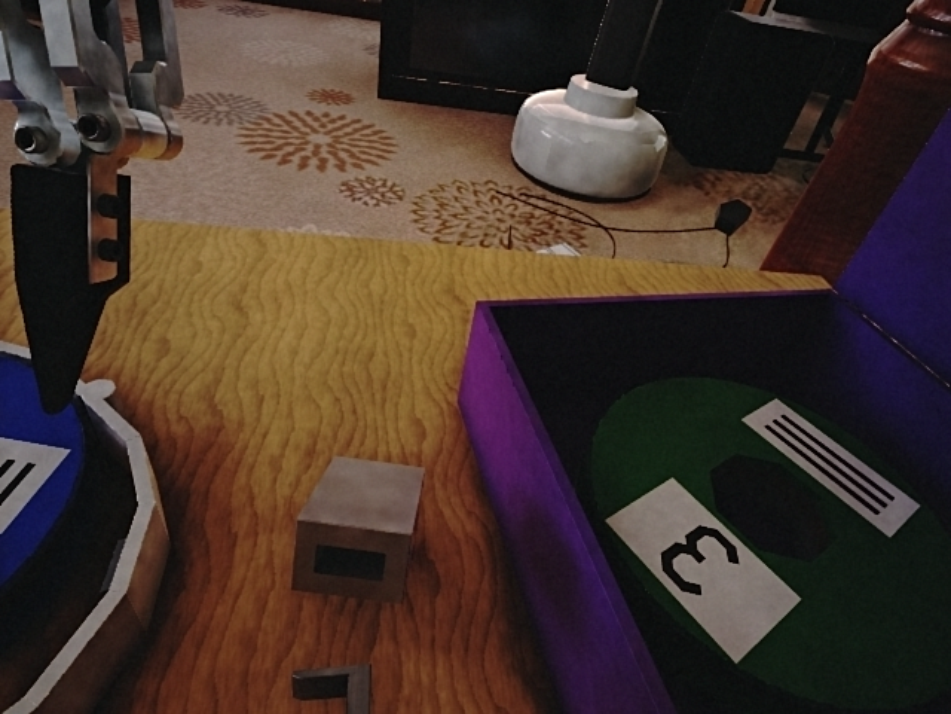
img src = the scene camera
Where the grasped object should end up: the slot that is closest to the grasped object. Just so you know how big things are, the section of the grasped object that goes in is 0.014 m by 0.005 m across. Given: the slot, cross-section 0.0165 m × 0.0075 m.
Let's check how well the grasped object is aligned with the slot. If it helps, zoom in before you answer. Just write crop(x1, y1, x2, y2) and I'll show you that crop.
crop(220, 464, 470, 714)
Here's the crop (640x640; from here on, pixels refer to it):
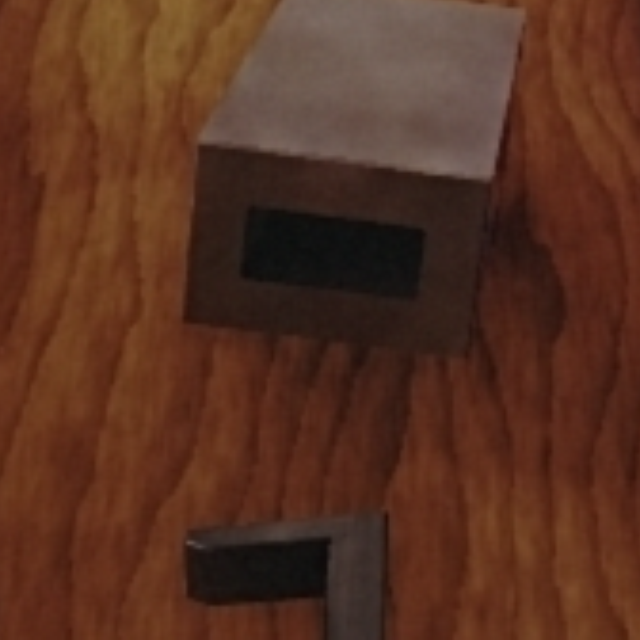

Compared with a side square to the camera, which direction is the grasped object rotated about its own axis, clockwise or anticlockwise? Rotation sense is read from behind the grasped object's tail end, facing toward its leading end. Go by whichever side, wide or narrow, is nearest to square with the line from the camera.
Anticlockwise

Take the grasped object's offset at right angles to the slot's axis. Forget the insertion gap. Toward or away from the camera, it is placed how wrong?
Too far away from the camera

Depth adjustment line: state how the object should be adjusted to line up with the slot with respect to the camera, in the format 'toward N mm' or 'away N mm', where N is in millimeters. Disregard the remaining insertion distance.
toward 1 mm

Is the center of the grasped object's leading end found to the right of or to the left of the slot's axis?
Right

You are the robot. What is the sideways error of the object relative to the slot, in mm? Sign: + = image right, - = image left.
+4 mm

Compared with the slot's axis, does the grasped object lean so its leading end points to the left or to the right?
Left

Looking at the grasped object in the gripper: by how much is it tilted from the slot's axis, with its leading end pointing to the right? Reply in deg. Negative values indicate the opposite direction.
-9

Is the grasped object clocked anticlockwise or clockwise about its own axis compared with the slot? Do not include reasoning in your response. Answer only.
Anticlockwise

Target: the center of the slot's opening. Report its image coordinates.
[332, 253]

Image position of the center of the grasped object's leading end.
[288, 544]

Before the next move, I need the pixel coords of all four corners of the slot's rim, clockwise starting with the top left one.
[247, 206], [425, 229], [416, 300], [240, 278]

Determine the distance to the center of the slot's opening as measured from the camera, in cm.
14.8 cm

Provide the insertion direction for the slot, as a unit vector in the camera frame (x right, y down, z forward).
[0.00, -0.22, 0.97]

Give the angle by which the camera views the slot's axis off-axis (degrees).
34°

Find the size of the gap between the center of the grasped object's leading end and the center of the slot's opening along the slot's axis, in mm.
32 mm

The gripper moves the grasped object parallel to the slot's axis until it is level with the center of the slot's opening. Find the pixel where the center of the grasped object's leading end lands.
[371, 280]

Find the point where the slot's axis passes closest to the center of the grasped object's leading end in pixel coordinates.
[237, 511]
